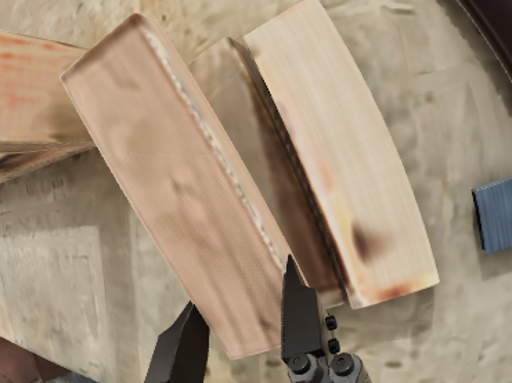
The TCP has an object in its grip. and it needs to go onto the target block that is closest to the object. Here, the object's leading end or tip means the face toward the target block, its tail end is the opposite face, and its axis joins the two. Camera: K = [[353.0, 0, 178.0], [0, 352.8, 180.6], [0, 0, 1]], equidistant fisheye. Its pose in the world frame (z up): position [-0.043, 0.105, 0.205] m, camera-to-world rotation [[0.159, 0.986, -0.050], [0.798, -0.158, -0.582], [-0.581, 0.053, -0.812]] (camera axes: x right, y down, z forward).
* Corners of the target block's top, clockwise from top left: [162, 81], [227, 33], [345, 304], [260, 327]
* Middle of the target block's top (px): [248, 180]
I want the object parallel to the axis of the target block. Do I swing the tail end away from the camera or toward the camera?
Away
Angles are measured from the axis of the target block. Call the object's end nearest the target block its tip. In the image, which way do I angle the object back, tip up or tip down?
Tip down
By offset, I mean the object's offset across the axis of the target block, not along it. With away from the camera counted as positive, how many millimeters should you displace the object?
-7 mm
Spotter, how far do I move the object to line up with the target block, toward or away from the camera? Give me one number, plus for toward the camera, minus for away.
+7 mm
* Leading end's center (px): [203, 191]
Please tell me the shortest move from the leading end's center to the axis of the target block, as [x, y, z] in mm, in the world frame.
[-2.1, 7.1, 0.0]
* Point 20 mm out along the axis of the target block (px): [231, 182]
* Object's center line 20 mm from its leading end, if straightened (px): [178, 194]
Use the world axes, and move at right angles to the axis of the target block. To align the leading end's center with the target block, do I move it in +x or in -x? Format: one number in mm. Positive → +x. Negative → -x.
-2
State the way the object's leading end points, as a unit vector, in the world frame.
[-0.25, -0.21, -0.95]
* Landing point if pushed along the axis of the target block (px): [237, 186]
